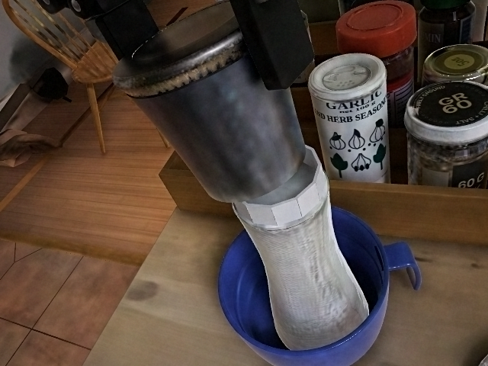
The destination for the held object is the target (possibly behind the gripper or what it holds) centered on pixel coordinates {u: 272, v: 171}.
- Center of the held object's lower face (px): [254, 165]
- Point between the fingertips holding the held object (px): [225, 96]
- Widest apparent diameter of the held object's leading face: 109 px
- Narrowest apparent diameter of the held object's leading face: 57 px
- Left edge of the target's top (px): [227, 187]
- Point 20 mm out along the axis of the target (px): [261, 137]
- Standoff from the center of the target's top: 8 mm
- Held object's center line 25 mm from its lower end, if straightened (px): [237, 120]

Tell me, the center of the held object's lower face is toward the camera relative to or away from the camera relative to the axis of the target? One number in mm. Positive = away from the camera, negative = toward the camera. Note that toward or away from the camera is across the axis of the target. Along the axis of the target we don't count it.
-1

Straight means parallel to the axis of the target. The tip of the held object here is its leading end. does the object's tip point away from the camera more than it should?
no

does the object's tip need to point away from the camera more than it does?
yes

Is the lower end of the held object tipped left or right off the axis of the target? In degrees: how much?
5.0° right

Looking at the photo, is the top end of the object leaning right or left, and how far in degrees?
Left, 5.0°
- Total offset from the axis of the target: 7 mm
